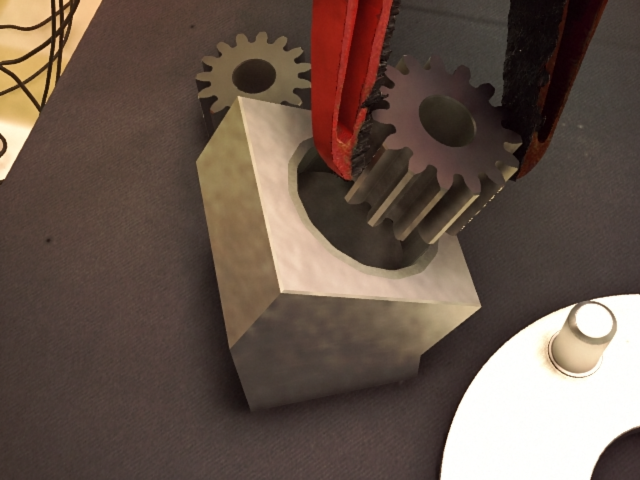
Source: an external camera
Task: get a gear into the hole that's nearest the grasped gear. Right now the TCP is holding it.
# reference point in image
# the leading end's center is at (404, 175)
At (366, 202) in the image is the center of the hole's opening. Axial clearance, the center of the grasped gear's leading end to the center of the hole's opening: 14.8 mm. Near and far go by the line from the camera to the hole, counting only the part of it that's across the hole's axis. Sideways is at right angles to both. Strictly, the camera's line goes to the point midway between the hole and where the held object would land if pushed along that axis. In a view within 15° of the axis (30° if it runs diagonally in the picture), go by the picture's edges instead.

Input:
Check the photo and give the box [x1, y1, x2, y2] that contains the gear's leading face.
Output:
[331, 111, 474, 243]

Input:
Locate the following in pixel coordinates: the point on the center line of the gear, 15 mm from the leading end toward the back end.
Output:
(429, 144)

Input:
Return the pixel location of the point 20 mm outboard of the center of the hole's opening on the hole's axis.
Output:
(405, 159)

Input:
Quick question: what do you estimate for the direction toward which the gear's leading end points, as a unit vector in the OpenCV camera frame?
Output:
[-0.34, 0.47, 0.81]

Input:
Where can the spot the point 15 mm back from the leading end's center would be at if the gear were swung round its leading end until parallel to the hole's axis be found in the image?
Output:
(436, 141)

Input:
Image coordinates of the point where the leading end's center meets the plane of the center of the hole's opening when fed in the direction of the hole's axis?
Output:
(376, 206)

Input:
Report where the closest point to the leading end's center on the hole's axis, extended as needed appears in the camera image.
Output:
(394, 171)

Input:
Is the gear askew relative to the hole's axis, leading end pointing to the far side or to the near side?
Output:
far side

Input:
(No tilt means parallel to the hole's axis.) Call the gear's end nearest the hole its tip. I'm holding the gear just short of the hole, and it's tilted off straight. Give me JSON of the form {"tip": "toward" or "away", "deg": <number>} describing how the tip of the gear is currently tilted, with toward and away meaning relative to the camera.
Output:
{"tip": "away", "deg": 10}

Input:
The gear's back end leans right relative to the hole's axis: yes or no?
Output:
no

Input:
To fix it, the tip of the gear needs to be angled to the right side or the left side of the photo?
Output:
It needs to be angled to the left side.

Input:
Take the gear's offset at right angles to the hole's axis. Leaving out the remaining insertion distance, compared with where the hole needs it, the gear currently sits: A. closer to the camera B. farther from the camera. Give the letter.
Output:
B

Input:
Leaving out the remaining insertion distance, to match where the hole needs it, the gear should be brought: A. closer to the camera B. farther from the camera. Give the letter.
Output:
A
